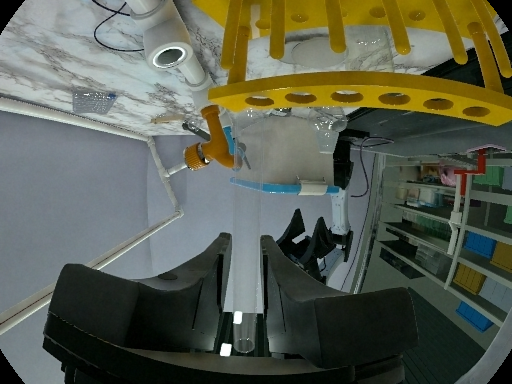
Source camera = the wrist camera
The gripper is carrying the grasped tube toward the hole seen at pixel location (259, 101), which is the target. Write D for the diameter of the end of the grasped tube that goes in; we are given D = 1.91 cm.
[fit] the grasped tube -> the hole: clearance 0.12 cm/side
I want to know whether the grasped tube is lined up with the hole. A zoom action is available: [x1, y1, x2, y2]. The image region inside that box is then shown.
[150, 50, 330, 230]
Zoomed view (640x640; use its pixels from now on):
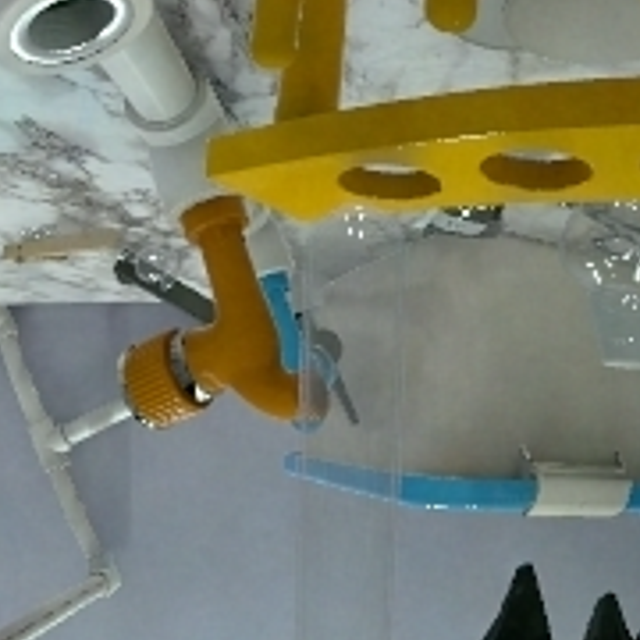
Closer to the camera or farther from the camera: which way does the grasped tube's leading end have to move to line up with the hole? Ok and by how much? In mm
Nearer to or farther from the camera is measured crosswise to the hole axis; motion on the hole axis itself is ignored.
Can't tell exactly from this view: probably between 5 mm farther and 15 mm farther. I'd look again from closer, or from another side.
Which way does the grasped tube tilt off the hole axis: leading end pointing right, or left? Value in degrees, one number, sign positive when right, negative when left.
-1
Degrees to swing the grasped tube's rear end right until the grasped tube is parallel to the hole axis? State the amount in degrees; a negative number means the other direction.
-1
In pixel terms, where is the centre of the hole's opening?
(389,183)
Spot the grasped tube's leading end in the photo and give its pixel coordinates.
(358,205)
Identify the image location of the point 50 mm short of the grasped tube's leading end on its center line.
(348,465)
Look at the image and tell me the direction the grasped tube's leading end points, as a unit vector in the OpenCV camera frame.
[0.04, -0.99, -0.11]
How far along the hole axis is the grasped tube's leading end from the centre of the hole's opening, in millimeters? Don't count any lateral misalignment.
10 mm
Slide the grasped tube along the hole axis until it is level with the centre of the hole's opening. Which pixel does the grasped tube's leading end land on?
(361,160)
